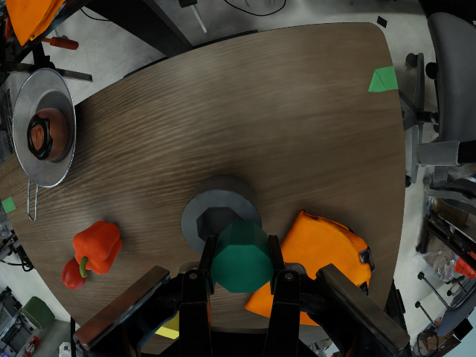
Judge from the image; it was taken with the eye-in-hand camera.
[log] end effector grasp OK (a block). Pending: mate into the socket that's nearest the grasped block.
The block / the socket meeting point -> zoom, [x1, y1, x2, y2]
[170, 170, 310, 310]
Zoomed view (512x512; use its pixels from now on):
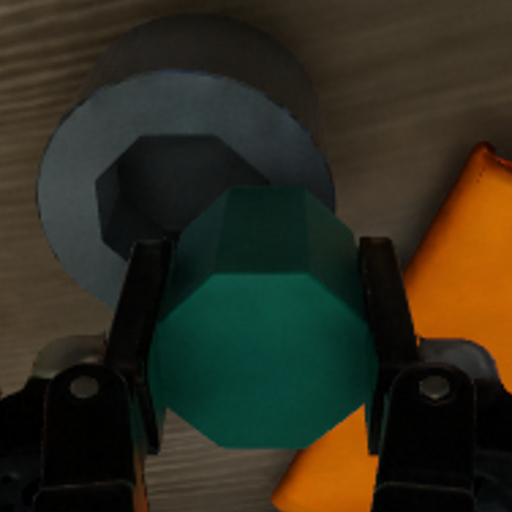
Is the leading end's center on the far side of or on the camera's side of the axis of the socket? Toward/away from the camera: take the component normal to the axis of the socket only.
Far side
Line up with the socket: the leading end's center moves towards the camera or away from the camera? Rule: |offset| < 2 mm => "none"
Towards
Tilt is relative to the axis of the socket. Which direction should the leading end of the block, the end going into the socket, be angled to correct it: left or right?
left
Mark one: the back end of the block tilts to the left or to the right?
left
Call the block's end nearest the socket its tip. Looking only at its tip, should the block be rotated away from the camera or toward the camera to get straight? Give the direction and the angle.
Toward the camera, 8°
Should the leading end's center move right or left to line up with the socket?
Left
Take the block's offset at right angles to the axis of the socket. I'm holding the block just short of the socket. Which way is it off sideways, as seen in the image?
Right.
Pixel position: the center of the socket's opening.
[183, 213]
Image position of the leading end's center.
[267, 264]
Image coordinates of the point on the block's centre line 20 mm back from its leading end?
[265, 309]
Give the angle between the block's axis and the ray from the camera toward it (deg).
26°
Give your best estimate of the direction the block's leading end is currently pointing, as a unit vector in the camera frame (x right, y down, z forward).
[0.04, -0.16, 0.99]
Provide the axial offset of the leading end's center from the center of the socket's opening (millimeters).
5.1 mm
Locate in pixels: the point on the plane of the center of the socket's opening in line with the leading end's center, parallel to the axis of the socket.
[267, 251]
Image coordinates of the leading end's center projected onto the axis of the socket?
[181, 225]
